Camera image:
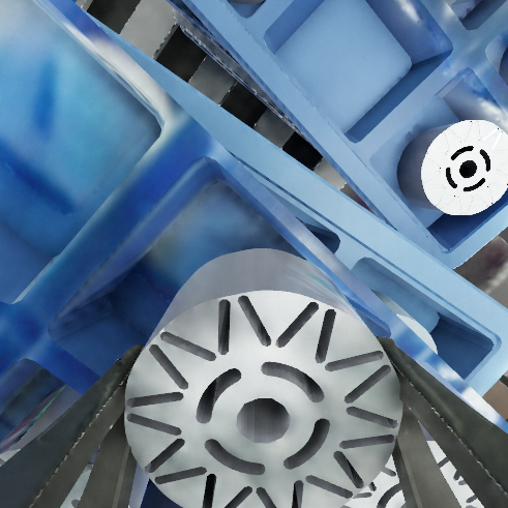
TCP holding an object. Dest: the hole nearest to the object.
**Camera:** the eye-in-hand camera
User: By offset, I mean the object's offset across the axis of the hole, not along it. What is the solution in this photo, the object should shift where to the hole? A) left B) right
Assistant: A

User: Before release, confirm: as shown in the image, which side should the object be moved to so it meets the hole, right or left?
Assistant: Left

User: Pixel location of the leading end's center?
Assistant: (259, 338)

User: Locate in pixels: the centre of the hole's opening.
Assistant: (220, 333)

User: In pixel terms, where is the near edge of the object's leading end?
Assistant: (265, 248)

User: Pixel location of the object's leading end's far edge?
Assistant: (253, 417)

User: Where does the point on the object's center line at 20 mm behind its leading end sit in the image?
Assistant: (260, 370)

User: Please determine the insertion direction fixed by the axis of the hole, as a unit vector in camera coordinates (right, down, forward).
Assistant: [-0.01, -0.21, 0.98]

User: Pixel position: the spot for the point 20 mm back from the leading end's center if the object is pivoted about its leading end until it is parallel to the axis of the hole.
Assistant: (261, 370)

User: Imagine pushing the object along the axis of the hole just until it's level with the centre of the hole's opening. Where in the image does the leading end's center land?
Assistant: (258, 333)

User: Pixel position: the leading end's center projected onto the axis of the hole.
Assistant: (220, 338)
